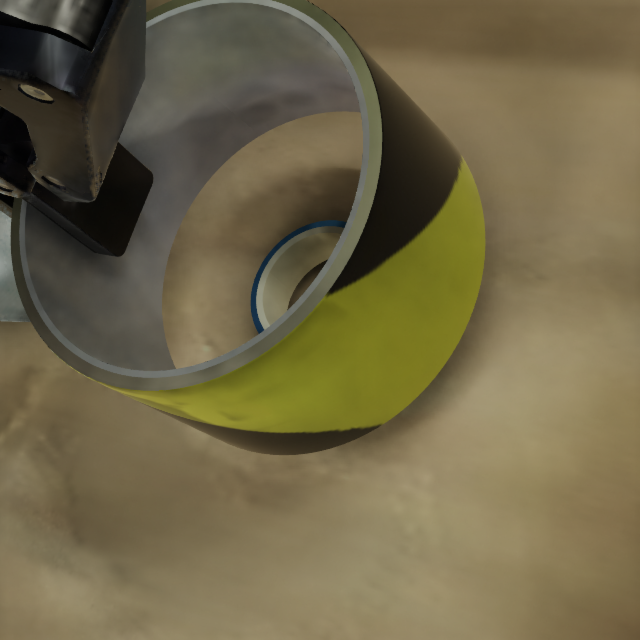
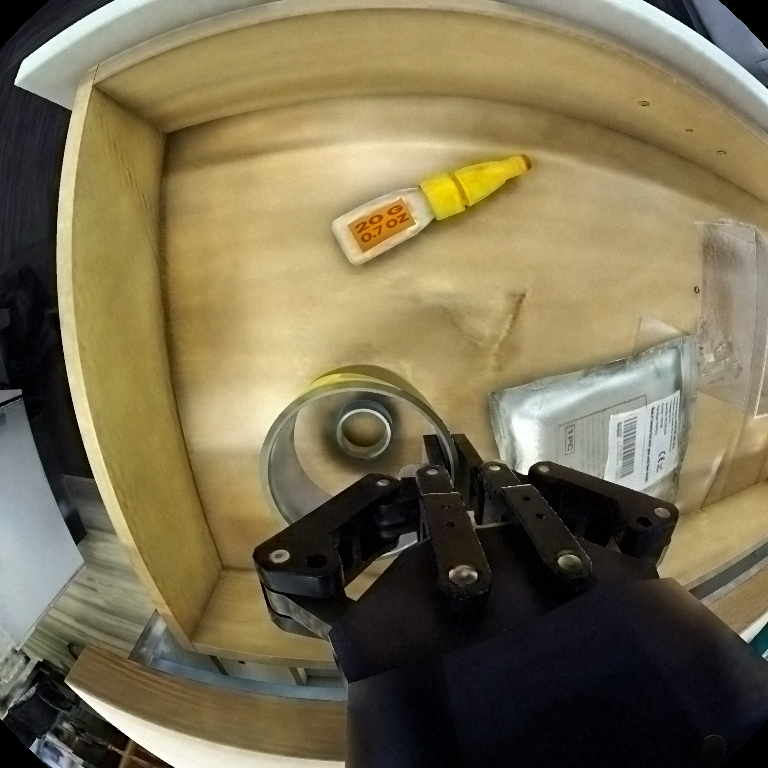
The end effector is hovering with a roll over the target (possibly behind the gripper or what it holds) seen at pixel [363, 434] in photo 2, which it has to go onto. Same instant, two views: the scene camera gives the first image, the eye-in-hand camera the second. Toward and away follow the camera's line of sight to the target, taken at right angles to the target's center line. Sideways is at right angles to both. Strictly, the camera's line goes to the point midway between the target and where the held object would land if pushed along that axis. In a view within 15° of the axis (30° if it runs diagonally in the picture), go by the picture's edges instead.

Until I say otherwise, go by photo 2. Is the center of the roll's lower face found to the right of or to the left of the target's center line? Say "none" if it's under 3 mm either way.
none
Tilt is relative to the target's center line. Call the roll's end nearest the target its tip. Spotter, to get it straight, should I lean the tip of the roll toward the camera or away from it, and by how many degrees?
Toward the camera, 5°
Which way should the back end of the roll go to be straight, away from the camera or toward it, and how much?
Away from the camera, 5 degrees.
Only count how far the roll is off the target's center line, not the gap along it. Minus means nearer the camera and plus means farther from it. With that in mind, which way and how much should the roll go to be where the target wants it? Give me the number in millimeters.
-1.8 mm
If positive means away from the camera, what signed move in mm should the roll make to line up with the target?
-1.8 mm
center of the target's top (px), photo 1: [315, 287]
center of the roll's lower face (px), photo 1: [307, 269]
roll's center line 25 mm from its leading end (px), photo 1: [253, 230]
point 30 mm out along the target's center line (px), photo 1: [254, 230]
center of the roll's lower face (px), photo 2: [362, 441]
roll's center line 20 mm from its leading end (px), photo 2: [361, 454]
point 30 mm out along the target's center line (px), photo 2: [361, 457]
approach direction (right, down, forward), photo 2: [-0.03, -0.25, 0.97]
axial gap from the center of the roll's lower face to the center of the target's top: 6.3 mm
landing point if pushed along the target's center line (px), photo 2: [363, 437]
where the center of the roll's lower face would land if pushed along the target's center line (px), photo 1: [319, 280]
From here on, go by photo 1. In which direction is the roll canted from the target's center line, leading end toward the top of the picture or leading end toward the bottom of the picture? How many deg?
4° up
